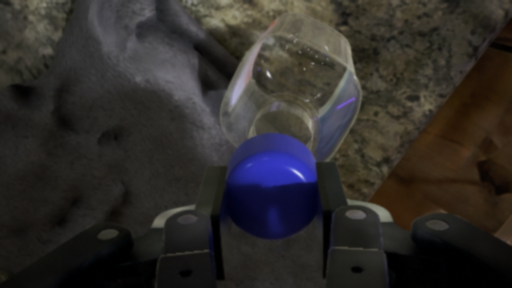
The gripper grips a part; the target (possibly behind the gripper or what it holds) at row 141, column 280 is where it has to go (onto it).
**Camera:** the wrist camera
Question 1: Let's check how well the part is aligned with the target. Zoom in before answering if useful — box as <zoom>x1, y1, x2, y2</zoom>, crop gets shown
<zoom>190, 70, 350, 230</zoom>
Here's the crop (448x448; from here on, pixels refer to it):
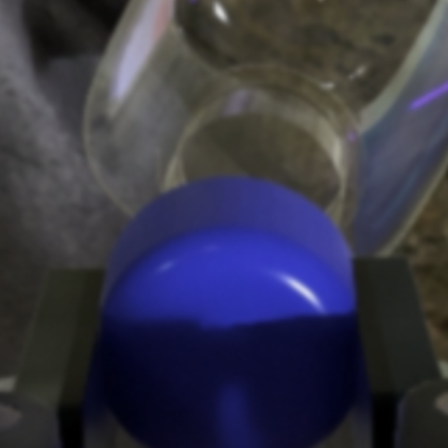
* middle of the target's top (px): [252, 199]
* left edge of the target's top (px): [164, 178]
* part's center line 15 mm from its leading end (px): [229, 349]
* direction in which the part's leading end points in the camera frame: [0.04, -0.34, 0.94]
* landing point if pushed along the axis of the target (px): [251, 210]
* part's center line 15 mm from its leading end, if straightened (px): [218, 349]

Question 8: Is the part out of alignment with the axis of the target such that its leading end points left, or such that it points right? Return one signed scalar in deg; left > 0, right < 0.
5

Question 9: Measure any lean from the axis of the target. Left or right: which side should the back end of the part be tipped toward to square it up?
Left

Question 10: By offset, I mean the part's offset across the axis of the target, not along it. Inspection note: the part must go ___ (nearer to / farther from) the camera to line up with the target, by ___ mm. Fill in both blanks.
Nearer to, 1.7 mm

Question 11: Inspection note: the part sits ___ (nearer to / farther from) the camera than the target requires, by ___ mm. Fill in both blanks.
Farther from, 1.7 mm
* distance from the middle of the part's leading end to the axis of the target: 1.7 mm
